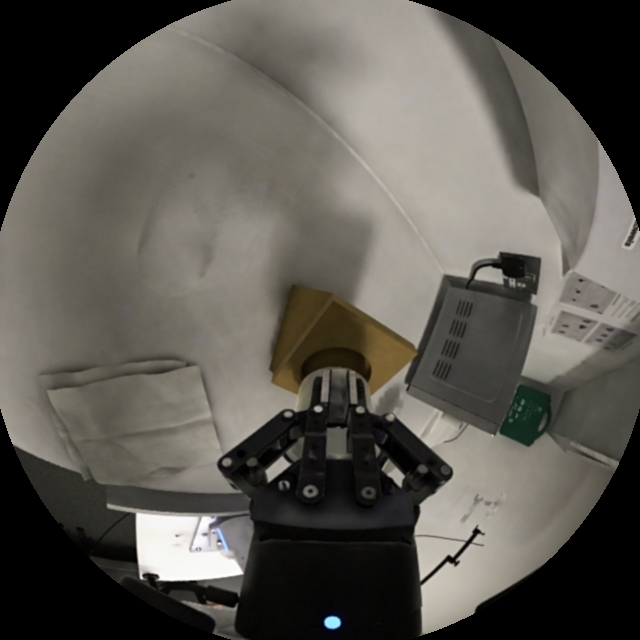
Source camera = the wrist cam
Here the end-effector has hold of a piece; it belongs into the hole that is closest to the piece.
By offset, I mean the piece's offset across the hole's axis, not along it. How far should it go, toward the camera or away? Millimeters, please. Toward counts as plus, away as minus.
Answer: +18 mm
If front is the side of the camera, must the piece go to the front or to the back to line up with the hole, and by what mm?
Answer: To the front, 18 mm.
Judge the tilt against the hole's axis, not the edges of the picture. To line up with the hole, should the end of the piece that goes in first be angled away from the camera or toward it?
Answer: toward
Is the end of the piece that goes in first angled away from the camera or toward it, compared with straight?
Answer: away
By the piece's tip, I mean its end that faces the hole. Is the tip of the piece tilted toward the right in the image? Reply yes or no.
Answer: yes
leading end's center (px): (334, 392)
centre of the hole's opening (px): (335, 375)
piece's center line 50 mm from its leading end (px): (333, 427)
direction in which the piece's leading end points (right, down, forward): [0.07, -0.44, 0.89]
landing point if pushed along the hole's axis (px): (334, 386)
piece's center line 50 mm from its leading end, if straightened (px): (335, 429)
